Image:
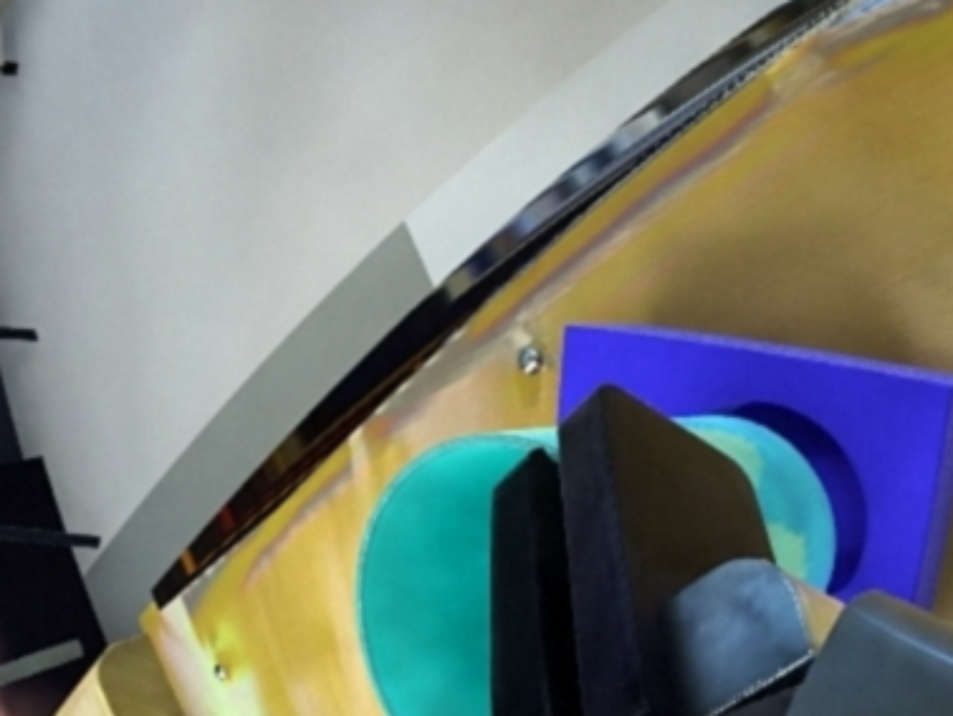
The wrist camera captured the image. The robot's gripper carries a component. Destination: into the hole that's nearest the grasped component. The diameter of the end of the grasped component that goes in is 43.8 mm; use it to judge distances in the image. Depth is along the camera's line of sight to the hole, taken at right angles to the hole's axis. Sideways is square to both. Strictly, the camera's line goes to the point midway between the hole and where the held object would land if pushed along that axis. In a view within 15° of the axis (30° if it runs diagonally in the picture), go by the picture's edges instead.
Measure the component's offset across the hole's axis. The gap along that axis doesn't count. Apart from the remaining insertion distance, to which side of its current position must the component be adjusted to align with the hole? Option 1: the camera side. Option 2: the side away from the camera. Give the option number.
2

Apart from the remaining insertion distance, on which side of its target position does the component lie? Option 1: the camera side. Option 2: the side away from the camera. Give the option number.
1

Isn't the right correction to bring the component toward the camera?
No
